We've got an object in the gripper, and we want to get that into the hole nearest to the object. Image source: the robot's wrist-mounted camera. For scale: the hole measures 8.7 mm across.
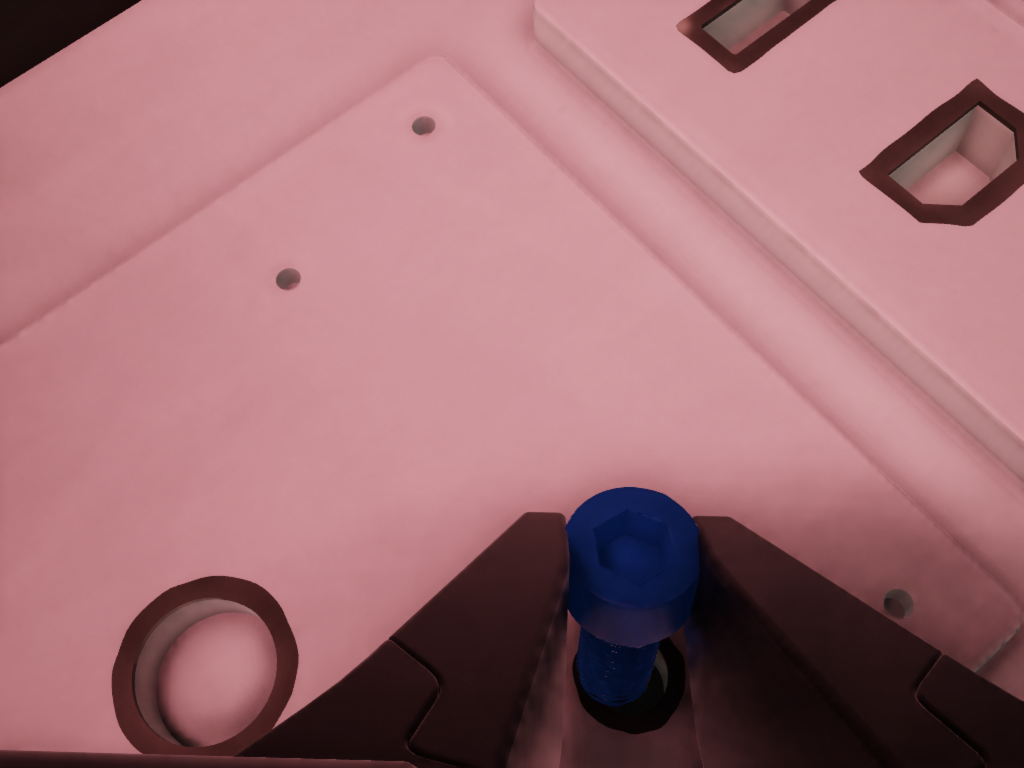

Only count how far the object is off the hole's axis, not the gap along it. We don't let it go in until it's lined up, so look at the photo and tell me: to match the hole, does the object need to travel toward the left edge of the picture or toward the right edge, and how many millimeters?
Toward the right edge, 1.8 mm
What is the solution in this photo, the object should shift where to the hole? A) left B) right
B
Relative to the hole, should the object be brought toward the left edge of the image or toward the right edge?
It should be brought toward the right edge.
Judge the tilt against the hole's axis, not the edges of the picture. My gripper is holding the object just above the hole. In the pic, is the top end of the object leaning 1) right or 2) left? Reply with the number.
1
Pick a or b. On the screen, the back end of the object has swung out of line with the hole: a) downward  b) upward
b
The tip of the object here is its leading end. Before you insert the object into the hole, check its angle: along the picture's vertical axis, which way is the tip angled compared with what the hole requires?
Down
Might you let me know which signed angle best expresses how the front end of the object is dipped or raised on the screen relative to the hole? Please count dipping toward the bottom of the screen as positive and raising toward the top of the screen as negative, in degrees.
+13°
